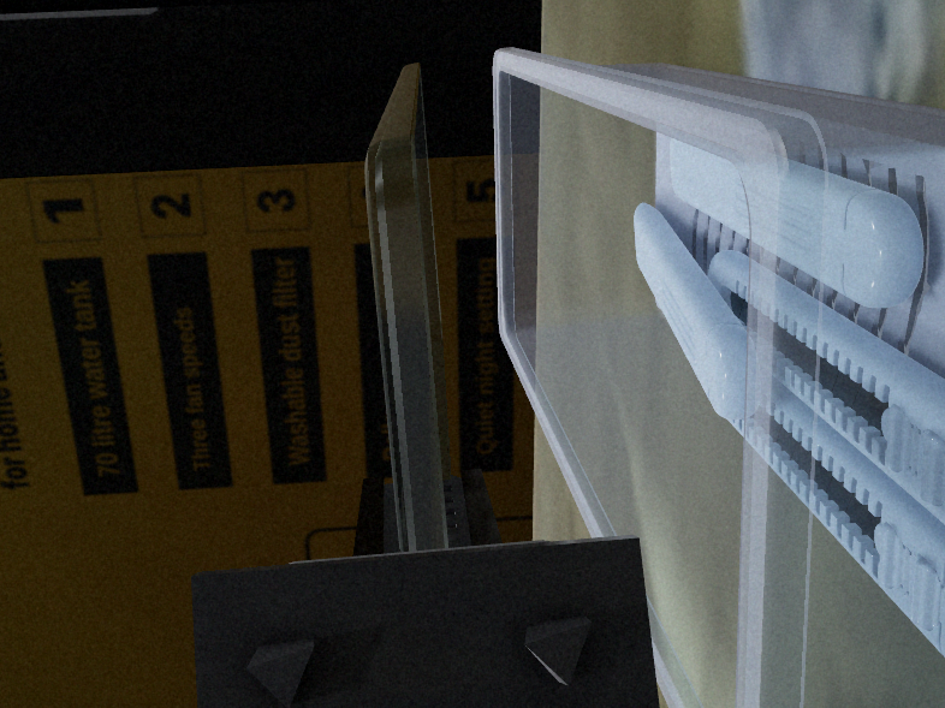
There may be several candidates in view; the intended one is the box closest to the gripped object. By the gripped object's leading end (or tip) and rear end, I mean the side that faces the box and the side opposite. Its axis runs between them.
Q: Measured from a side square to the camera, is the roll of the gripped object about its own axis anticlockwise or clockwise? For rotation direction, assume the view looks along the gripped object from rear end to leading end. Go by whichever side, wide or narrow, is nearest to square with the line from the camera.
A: Clockwise
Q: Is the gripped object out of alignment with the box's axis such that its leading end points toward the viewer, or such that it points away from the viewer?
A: Toward
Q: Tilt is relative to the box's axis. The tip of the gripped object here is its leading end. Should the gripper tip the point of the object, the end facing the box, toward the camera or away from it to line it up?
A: Away from it
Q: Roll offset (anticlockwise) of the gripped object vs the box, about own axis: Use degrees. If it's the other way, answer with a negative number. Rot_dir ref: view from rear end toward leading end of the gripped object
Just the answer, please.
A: 1
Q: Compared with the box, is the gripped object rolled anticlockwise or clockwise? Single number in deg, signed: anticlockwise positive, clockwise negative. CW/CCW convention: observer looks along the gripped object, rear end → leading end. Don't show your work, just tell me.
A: 1
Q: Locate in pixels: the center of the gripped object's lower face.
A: (435,289)
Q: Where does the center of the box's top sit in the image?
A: (563,285)
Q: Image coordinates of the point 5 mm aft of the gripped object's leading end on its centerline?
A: (417,291)
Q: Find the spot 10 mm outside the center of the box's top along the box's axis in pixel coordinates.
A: (528,287)
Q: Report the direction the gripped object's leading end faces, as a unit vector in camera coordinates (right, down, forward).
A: [1.00, -0.08, -0.04]
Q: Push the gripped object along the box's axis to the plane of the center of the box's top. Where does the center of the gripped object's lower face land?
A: (562,283)
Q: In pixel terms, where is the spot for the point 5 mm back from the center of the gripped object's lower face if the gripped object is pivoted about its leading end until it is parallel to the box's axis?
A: (417,290)
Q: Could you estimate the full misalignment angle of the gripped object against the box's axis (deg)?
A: 5 deg
